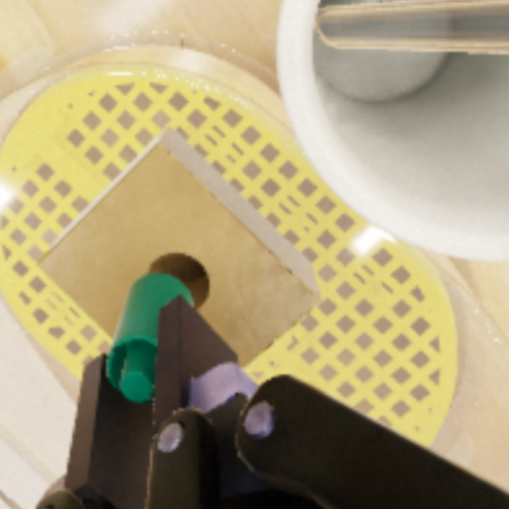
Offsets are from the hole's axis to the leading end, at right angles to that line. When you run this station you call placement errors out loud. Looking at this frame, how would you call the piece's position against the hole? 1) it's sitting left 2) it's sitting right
1
